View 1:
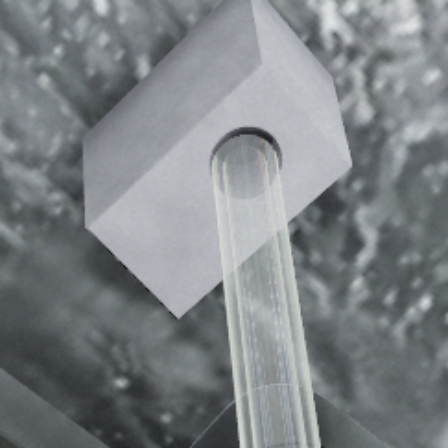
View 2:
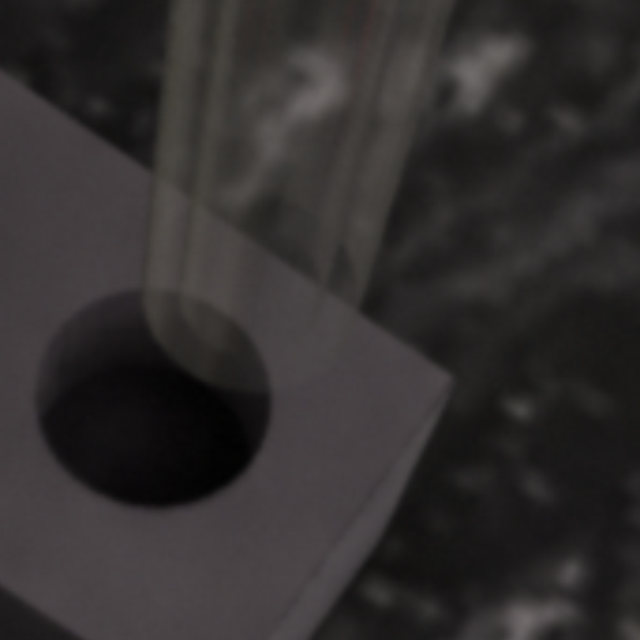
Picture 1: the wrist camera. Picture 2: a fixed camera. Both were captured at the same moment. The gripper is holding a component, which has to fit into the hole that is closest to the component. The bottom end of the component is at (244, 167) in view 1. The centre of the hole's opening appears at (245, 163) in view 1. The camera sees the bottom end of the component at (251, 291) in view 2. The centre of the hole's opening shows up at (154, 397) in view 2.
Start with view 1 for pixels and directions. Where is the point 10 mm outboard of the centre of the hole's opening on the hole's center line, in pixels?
(250, 193)

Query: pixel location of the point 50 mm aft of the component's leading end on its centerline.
(267, 343)

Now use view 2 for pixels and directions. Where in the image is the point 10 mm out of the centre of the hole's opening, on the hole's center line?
(165, 331)

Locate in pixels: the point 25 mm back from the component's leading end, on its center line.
(296, 70)

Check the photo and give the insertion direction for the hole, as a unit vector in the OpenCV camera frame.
[-0.30, 0.25, 0.92]

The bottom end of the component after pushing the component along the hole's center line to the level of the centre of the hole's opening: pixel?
(233, 361)

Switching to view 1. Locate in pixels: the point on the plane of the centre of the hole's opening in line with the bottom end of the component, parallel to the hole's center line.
(239, 136)

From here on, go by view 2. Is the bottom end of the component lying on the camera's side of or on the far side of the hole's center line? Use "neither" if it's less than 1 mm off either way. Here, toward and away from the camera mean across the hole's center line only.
Far side

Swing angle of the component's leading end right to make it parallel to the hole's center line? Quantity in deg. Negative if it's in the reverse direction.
-1

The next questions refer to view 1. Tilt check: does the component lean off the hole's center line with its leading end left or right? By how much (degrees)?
Right, 1°
